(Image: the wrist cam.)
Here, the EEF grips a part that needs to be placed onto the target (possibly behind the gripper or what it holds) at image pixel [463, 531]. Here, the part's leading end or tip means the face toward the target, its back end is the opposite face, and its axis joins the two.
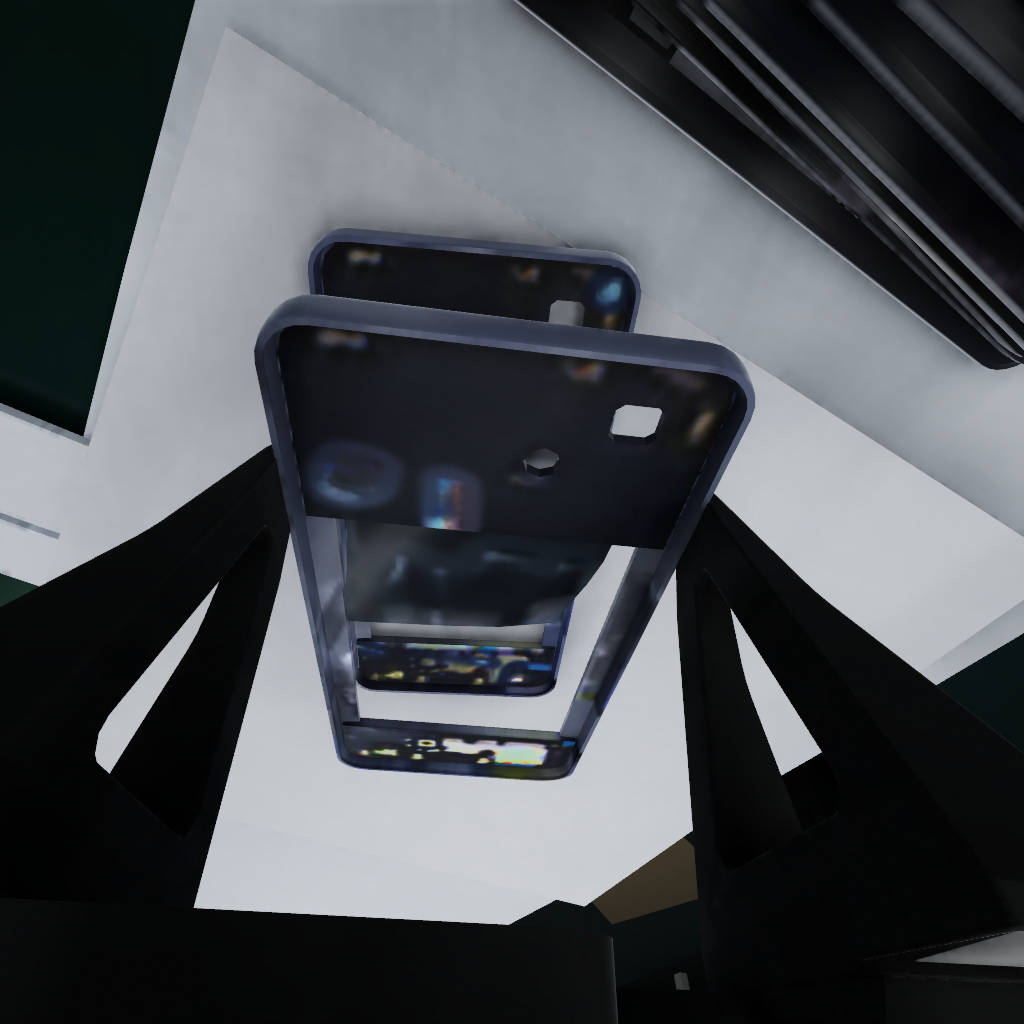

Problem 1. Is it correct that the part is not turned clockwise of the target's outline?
No

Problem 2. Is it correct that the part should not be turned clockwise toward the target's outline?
Yes

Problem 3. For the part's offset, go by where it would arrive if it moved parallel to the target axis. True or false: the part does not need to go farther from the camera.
False

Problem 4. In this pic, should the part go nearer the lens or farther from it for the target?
Farther

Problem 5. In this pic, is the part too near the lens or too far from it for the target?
Too near

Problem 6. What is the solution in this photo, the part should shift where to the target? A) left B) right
A

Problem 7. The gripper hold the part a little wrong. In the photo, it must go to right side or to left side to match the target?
Left side

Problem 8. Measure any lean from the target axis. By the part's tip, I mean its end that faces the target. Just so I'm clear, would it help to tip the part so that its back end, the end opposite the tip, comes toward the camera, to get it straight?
Yes
